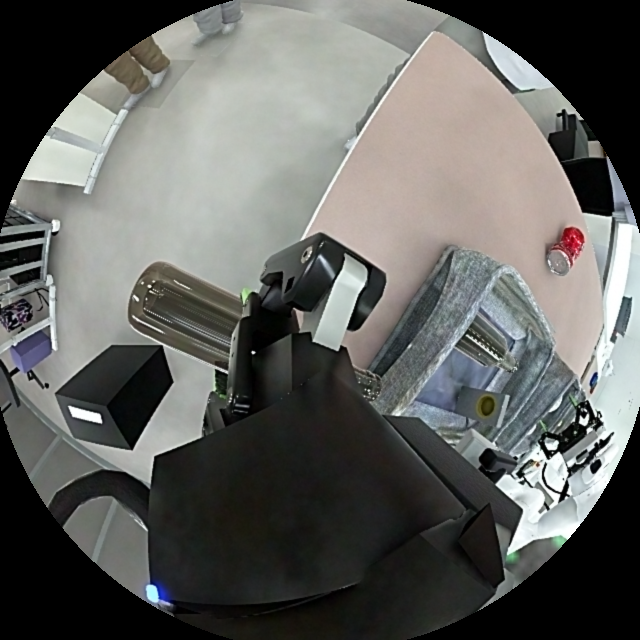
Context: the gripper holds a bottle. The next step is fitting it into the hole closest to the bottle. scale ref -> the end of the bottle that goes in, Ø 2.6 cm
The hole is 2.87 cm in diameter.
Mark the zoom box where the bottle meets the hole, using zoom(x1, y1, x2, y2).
zoom(320, 310, 540, 530)
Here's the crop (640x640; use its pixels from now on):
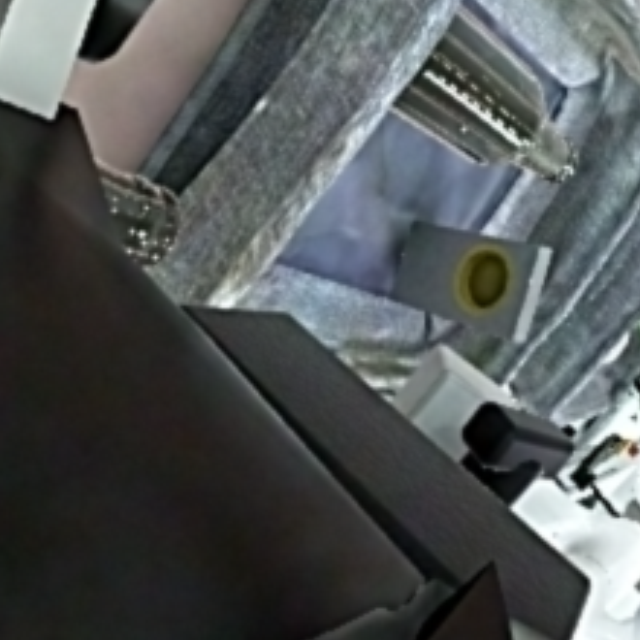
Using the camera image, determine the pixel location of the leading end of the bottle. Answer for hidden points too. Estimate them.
[154, 229]
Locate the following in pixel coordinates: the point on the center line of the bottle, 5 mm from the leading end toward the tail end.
[141, 225]
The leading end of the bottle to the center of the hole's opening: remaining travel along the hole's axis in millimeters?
Hard to tell from this far: about 193 to 230 mm. A closer look would settle it.
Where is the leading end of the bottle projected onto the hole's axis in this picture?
[160, 206]
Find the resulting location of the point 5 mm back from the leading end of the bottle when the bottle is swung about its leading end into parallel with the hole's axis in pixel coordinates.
[140, 226]
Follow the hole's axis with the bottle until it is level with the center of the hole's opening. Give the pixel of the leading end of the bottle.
[479, 294]
